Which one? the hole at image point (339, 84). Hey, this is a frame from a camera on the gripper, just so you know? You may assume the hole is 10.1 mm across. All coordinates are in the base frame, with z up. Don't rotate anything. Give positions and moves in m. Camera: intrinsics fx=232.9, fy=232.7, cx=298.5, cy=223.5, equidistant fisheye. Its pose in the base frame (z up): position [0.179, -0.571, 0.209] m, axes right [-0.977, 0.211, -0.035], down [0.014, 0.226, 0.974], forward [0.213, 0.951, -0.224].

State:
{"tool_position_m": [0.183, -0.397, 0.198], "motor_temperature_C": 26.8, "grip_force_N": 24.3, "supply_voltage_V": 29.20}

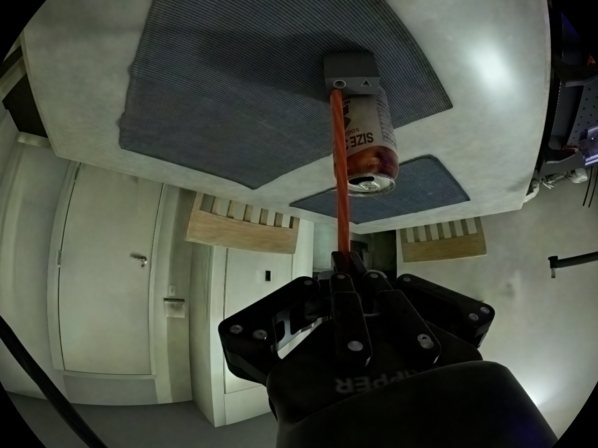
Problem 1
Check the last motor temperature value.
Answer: 26.8 C
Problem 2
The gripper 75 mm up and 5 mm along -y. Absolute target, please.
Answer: [0.183, -0.402, 0.273]
